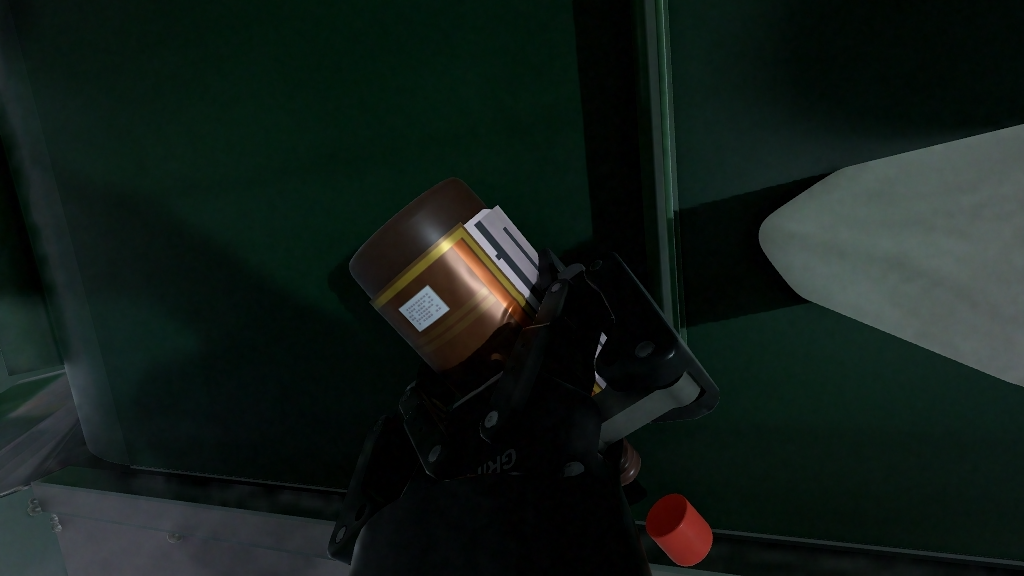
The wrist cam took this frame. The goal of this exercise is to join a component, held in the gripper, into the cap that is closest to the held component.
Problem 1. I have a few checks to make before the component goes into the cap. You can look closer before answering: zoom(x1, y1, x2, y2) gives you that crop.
zoom(590, 446, 720, 576)
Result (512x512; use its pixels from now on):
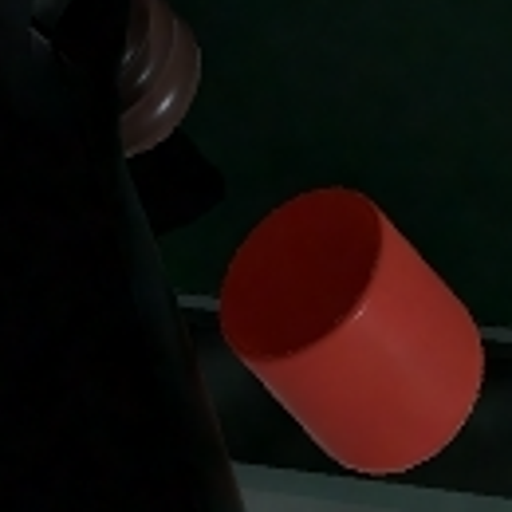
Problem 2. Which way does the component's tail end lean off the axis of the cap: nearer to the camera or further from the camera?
Nearer
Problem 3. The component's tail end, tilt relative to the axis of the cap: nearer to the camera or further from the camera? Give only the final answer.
Nearer
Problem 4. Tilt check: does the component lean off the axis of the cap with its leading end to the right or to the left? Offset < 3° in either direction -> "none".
none
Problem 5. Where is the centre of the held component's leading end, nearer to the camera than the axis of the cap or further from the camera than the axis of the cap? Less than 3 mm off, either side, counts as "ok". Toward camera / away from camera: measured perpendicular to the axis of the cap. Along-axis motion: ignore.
Further
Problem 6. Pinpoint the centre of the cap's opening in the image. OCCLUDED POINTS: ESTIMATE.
[297, 269]
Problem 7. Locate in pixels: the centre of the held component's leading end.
[132, 89]
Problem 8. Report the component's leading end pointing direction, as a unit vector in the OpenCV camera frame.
[0.64, 0.74, 0.19]
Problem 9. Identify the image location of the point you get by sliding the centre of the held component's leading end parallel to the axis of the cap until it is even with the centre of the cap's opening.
[269, 241]
